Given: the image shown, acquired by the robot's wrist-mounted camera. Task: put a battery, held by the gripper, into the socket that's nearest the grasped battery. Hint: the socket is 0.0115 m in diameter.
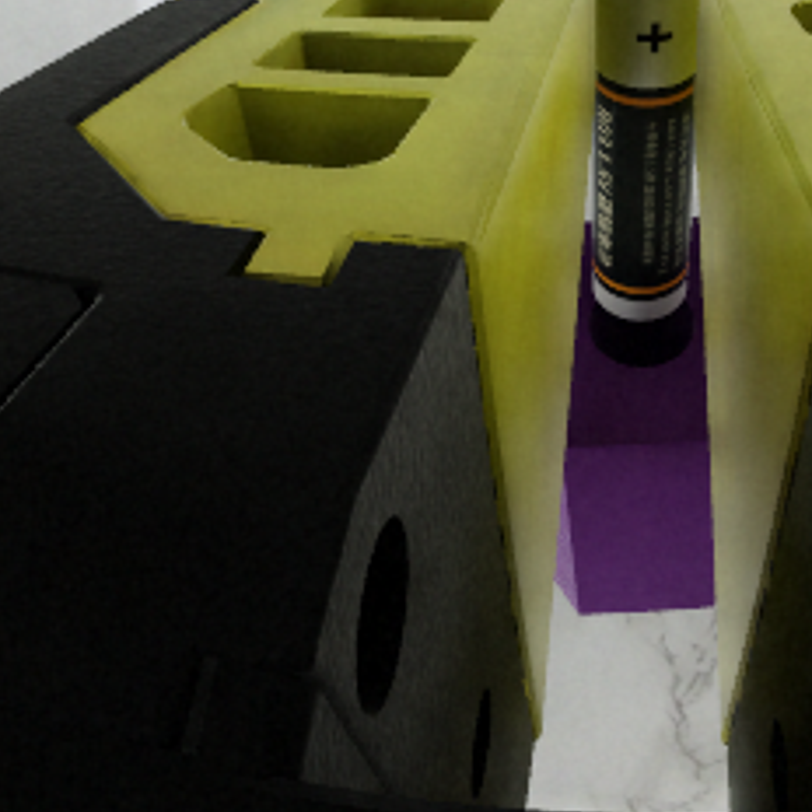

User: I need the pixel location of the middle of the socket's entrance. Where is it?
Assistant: [642, 323]
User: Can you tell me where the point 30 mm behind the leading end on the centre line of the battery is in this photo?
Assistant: [645, 74]
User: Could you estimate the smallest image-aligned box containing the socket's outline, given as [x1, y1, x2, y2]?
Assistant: [588, 282, 695, 367]
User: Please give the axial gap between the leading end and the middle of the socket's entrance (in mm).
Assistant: 1 mm
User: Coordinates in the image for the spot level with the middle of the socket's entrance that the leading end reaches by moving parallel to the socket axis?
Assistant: [639, 294]
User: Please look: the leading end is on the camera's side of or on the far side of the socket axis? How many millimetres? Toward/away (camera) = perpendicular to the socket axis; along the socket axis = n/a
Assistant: Far side, 4 mm
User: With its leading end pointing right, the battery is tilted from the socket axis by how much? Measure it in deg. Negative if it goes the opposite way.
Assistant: -0.6
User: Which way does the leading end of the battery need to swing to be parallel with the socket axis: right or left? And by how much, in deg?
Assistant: Right, 0.6 degrees
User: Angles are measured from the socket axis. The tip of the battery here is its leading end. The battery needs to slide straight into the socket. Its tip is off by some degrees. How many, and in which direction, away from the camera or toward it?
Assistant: 5.2 degrees, toward the camera.
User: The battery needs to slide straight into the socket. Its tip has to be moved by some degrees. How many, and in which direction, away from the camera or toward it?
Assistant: 5.2 degrees, away from the camera.
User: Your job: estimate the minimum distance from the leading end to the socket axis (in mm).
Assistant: 4 mm
